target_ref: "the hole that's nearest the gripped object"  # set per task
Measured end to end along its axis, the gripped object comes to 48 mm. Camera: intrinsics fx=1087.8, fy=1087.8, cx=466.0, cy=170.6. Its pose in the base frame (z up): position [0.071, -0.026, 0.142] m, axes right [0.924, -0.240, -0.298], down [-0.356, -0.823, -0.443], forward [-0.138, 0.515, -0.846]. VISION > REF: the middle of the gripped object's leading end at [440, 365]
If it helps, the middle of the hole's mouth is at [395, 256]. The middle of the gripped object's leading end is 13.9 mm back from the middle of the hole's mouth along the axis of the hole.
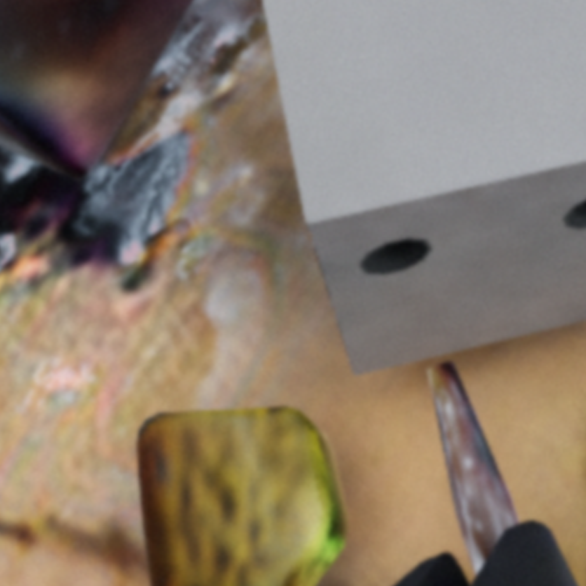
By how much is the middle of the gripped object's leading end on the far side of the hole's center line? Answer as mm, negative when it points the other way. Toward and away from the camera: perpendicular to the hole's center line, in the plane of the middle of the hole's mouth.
-2.0
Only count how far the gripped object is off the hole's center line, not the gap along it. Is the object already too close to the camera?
Yes
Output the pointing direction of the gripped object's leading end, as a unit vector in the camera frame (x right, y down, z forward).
[-0.29, -0.83, 0.47]
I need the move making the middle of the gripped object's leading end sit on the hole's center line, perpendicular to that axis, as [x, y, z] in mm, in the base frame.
[-2.2, 0.0, -1.5]
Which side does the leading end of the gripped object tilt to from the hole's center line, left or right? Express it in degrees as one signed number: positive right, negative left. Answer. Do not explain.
-3
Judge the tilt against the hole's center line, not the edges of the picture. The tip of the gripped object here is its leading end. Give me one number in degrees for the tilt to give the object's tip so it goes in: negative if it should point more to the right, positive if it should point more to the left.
-3°
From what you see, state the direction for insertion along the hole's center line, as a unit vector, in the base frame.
[0.00, 1.00, 0.00]
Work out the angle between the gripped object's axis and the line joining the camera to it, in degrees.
71
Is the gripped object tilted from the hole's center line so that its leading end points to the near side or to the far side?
Near side
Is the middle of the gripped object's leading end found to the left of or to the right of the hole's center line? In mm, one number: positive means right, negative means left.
1.8
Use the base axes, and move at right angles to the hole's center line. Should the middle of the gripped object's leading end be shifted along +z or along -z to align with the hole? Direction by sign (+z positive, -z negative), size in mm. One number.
-1.5
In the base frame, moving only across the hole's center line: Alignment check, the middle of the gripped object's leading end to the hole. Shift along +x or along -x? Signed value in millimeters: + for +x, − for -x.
-2.2
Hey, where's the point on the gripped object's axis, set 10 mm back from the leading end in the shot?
[470, 462]
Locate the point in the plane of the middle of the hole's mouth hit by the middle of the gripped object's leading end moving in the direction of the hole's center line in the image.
[410, 244]
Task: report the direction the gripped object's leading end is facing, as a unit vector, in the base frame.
[-0.04, 1.00, 0.06]
